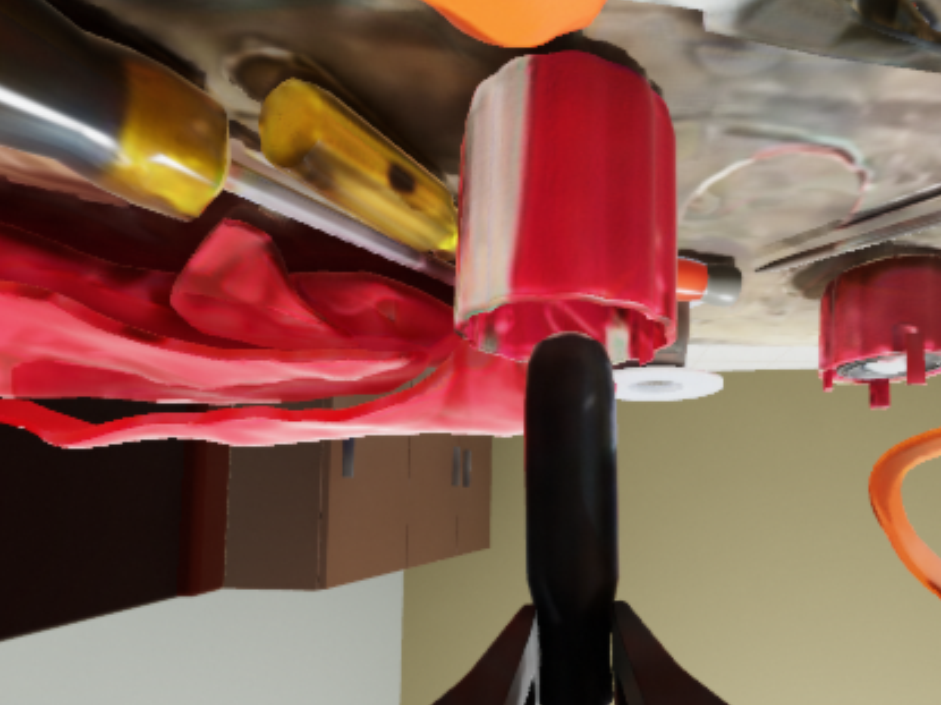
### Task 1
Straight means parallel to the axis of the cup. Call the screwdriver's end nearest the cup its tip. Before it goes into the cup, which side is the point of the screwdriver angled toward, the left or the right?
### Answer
It's angled toward the left.
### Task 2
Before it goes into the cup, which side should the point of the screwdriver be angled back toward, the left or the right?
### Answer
It should be angled back toward the right.
